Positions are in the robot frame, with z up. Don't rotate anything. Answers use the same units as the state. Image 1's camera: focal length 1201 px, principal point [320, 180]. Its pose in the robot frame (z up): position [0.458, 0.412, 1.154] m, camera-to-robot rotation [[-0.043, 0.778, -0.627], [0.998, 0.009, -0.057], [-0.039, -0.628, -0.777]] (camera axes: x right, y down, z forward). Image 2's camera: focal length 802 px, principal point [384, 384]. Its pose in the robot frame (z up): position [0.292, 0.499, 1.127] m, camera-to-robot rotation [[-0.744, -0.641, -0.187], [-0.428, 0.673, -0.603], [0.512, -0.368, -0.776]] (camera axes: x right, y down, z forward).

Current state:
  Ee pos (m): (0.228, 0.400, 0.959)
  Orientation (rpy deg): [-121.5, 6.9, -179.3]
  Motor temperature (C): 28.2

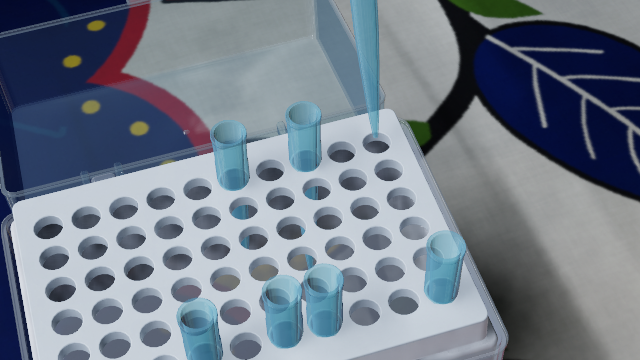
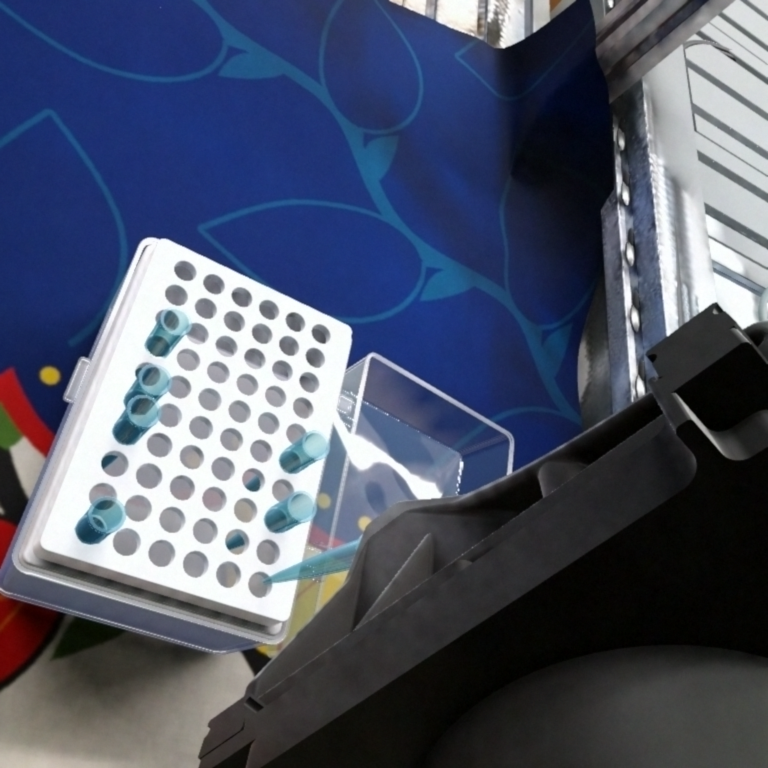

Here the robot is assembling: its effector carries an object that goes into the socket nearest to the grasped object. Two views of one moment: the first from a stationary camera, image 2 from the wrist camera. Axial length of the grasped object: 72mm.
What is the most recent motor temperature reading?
28.2 C

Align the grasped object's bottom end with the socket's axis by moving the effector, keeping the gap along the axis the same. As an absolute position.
(0.228, 0.400, 0.959)

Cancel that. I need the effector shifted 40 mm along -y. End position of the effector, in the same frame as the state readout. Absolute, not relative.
(0.228, 0.360, 0.959)
